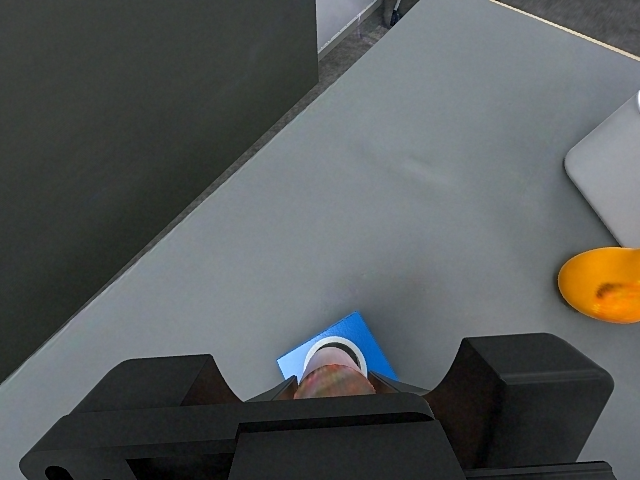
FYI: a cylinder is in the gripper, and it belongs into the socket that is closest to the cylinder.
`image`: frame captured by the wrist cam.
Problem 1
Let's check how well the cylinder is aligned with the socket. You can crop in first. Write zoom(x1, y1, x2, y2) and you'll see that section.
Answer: zoom(270, 330, 400, 460)
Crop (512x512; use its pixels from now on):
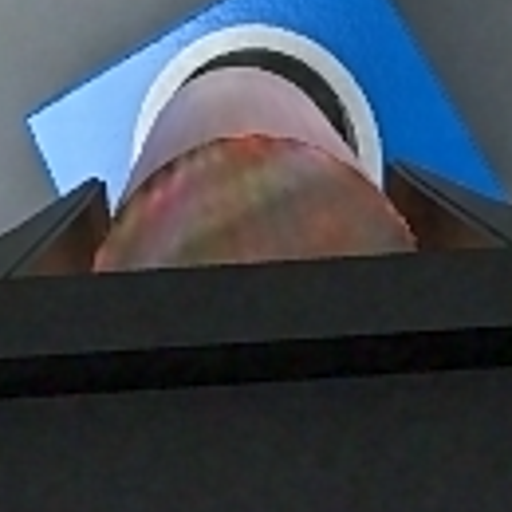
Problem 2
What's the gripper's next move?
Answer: Shift the cylinder 3.5 mm right and 3.1 mm up in the image. Then guide it straight in.
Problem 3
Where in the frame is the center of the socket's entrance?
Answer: (256, 159)
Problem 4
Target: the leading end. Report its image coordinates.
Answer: (240, 177)
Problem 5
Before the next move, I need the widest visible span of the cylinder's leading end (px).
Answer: 230 px
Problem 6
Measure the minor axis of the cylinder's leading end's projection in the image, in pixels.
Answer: 202 px
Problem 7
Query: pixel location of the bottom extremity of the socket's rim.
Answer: (258, 278)
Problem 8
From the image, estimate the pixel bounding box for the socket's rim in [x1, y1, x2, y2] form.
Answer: [154, 48, 359, 278]
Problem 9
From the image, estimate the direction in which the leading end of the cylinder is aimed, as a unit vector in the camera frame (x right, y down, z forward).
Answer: [0.02, 0.33, 0.94]
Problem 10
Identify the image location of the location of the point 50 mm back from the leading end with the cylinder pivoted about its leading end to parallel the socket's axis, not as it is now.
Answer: (245, 243)
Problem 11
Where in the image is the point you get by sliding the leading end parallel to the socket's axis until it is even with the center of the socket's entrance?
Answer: (240, 175)
